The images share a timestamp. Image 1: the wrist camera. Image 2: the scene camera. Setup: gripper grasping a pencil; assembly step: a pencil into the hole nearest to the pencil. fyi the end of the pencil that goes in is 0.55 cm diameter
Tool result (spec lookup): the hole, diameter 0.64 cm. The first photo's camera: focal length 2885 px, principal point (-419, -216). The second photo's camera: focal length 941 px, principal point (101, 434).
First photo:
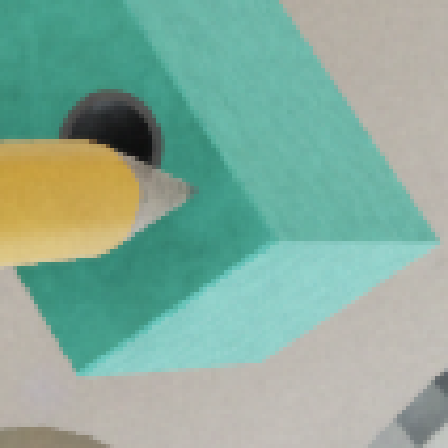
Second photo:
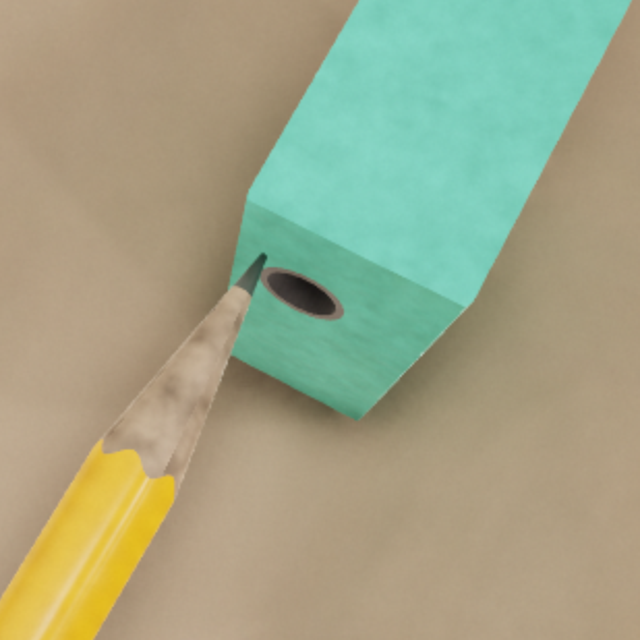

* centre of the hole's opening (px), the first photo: (110, 145)
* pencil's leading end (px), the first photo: (194, 190)
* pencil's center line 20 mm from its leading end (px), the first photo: (85, 197)
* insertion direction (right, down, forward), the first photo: [0.56, 0.13, 0.82]
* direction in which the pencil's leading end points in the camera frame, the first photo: [0.52, 0.10, 0.85]
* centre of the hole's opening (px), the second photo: (301, 294)
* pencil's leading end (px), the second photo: (264, 254)
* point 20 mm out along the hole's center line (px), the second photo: (185, 500)
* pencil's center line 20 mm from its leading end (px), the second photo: (135, 470)
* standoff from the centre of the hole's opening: 1 mm
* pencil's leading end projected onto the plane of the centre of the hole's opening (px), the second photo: (269, 245)
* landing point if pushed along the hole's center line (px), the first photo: (198, 190)

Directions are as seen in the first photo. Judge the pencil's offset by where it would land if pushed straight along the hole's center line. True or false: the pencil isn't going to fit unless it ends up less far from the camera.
False

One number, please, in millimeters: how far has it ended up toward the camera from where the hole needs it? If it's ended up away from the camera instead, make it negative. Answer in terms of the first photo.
+7 mm

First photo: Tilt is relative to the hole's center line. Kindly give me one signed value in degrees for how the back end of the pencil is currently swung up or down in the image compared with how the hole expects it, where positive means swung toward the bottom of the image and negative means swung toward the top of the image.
+2°

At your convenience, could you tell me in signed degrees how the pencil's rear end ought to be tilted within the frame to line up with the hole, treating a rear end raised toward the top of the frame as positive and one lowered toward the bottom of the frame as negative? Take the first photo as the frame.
+2°

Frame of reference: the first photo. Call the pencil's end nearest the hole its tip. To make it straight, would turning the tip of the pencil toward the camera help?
Yes

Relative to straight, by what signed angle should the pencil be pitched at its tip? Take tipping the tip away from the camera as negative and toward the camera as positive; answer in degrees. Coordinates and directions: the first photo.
+3°

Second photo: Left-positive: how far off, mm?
4 mm

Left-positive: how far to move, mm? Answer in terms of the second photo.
-4 mm
